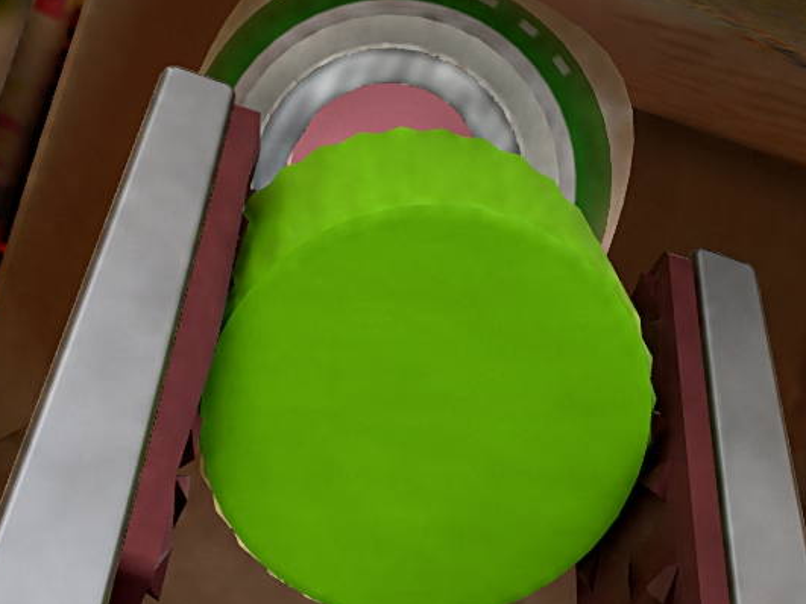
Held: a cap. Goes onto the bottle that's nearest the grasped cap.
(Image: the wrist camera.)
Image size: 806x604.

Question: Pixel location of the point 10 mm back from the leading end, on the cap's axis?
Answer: [420, 383]
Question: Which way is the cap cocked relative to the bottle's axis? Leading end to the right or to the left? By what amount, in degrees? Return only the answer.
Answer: left, 5 deg
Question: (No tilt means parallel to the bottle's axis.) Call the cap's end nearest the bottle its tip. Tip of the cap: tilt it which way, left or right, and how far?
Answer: 5° to the right
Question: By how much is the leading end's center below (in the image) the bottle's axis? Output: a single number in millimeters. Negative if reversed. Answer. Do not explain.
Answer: 11
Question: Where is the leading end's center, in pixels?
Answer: [407, 329]
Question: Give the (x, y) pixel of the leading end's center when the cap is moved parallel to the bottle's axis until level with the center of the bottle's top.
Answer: [408, 300]
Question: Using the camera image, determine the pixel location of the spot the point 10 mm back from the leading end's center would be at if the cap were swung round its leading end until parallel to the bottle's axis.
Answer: [407, 344]
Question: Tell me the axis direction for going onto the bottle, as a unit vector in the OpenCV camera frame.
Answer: [0.00, 0.03, 1.00]
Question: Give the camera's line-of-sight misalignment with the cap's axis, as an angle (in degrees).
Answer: 22 deg
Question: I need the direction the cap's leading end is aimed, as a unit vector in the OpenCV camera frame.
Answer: [-0.09, -0.25, 0.96]
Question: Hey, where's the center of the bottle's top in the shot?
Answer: [388, 182]
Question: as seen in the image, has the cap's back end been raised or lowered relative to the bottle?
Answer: it's been lowered.
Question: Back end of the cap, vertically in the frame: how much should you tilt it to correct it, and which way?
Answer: 16°, up
